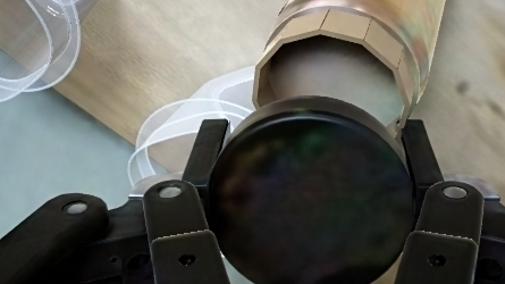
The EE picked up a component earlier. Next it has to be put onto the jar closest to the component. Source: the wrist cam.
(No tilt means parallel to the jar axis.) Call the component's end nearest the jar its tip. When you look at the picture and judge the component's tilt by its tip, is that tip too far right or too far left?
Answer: The tip is too far left.

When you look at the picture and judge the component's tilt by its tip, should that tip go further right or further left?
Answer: The tip should go further right.

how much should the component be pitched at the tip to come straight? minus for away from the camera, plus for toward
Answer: +19°

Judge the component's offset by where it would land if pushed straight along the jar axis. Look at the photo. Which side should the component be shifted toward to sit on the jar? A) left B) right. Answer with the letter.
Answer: A

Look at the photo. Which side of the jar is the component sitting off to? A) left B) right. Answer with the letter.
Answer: B

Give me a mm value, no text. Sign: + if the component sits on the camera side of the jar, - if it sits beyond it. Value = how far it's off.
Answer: -11.3

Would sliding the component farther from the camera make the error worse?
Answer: Yes
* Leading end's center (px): x=311, y=186
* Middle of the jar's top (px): x=329, y=102
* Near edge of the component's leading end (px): x=342, y=97
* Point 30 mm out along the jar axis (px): x=300, y=173
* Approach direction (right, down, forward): [0.27, -0.60, 0.75]
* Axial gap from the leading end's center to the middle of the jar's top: 20.5 mm
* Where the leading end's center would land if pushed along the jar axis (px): x=329, y=139
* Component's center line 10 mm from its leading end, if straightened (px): x=301, y=213
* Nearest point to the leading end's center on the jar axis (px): x=310, y=148
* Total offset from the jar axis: 11.8 mm
